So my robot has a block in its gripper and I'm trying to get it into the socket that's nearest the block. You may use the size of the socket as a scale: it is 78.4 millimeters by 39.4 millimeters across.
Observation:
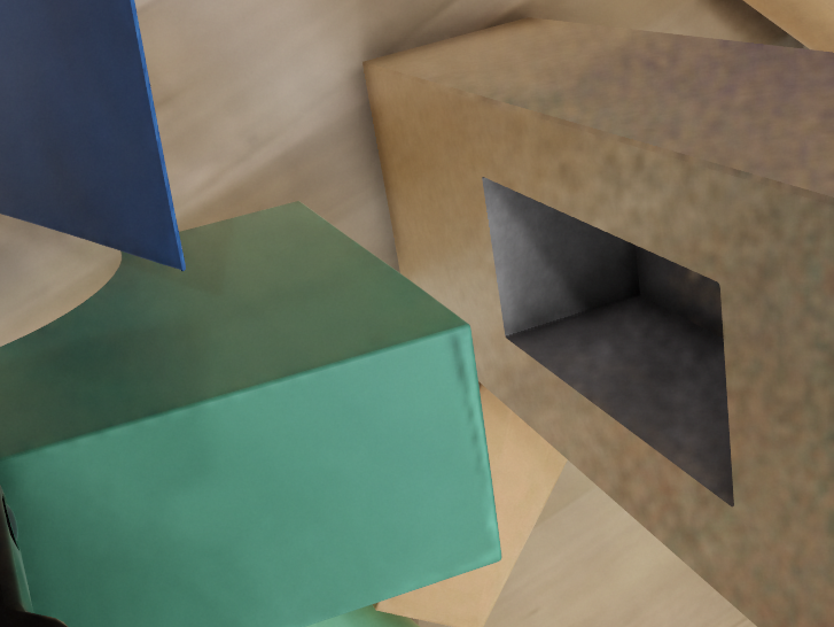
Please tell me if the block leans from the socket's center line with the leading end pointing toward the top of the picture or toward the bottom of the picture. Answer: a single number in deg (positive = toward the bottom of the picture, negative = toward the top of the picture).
1
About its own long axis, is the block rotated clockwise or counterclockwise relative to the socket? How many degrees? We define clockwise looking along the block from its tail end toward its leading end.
0 degrees
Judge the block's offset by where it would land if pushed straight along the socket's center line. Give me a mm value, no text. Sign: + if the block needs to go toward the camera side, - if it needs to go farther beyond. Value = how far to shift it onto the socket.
-15
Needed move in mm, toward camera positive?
-15 mm
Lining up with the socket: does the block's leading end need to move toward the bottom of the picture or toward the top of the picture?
Down
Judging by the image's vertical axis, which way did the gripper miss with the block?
Up
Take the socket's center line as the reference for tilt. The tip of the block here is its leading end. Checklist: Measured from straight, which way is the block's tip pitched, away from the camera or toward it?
The tip is pitched 2° away from the camera.
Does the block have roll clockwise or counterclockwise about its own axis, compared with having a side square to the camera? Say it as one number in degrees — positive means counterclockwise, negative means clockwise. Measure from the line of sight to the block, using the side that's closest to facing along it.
-26
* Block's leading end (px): (386, 349)
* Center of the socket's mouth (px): (588, 316)
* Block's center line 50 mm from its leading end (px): (96, 433)
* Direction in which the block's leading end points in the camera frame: [0.95, -0.26, 0.17]
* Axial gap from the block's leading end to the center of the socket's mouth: 43 mm
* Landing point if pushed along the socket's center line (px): (616, 277)
